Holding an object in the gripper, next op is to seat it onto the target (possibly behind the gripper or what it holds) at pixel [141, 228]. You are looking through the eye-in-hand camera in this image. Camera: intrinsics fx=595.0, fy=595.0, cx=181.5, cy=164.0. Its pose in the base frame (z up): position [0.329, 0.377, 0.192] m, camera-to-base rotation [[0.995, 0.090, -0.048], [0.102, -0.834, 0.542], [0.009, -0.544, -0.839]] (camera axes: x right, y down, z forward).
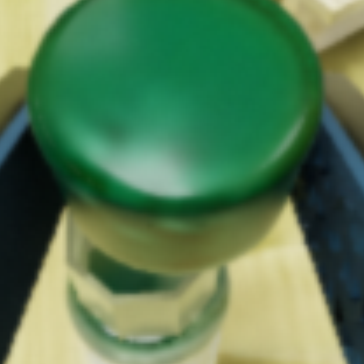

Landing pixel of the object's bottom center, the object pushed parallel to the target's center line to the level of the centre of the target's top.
[176, 225]
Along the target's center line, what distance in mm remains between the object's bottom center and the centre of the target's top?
19.9 mm
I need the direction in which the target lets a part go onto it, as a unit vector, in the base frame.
[0.00, 0.00, -1.00]
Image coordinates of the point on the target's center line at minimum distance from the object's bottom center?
[134, 167]
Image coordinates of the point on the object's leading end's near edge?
[184, 275]
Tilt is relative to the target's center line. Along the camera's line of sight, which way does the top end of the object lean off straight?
Toward the camera
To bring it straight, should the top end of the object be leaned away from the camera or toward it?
Lean it 5 degrees away from the camera.
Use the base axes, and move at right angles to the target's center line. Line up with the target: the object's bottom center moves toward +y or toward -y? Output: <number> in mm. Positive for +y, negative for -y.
-1.2
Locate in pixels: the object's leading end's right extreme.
[290, 158]
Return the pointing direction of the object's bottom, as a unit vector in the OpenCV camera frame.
[0.00, 0.47, 0.88]
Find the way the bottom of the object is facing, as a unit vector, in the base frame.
[0.00, 0.08, -1.00]
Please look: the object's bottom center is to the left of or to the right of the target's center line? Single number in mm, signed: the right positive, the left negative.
6.3
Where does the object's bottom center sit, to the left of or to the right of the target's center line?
Right
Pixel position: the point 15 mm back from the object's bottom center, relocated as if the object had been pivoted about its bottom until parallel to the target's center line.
[176, 101]
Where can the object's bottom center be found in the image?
[176, 165]
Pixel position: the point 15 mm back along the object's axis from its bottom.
[175, 109]
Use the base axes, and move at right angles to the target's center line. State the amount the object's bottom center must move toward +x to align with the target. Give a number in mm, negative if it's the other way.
-6.2
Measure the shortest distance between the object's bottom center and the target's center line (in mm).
6.3
